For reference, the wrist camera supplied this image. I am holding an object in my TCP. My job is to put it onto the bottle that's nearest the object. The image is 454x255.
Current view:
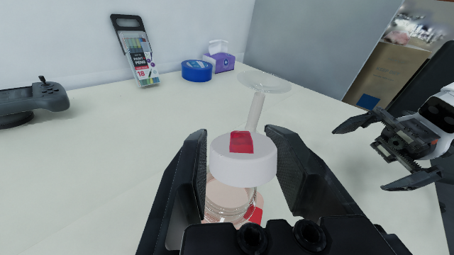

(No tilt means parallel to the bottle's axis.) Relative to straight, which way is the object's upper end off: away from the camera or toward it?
Its upper end is off away from the camera.
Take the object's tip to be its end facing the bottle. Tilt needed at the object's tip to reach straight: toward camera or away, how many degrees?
Away, 14°
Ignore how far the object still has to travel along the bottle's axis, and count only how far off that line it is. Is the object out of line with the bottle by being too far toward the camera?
No
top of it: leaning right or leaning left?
left
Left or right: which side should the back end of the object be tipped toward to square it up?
Right
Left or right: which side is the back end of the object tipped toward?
Left
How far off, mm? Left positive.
-5.7 mm
